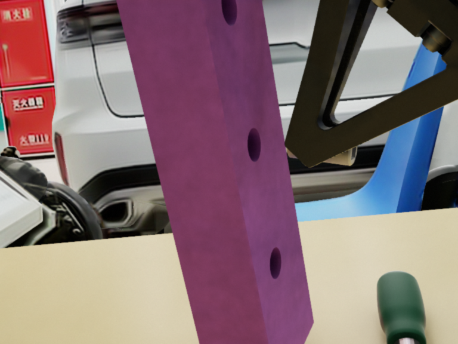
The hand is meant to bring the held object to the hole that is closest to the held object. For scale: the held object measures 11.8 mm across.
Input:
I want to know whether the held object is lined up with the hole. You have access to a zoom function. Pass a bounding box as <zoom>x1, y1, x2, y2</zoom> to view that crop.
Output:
<zoom>230, 40, 390, 200</zoom>
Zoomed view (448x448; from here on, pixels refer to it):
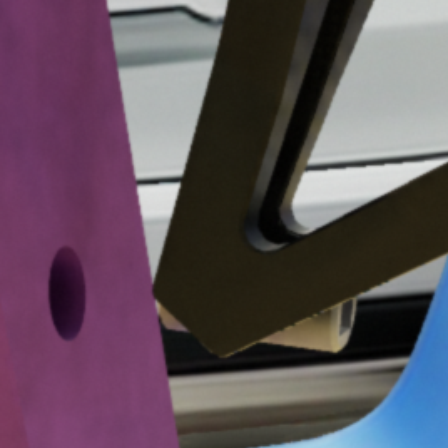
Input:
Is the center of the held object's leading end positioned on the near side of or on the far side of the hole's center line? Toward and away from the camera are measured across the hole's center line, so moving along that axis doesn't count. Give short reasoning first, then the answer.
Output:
Leading end at (170, 284), hole at (67, 293)
Gap along the axis ≈ 15.9 mm
Pushed straight in, it lands at (61, 288)
Its miss has a component of 6.1 px to the near side
Scale that way ≈ 2.8 px/mm
Offset = 6.1 / 2.8 = 2.2 mm
Answer: near side
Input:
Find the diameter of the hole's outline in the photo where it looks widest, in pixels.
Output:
95
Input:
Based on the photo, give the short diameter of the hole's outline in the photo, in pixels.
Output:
37
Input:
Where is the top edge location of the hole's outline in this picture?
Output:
(66, 245)
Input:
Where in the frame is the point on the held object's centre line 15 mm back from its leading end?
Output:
(279, 298)
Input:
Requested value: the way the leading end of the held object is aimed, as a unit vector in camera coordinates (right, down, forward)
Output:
[-0.91, -0.14, 0.38]
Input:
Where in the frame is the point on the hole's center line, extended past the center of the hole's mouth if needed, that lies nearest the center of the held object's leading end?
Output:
(176, 289)
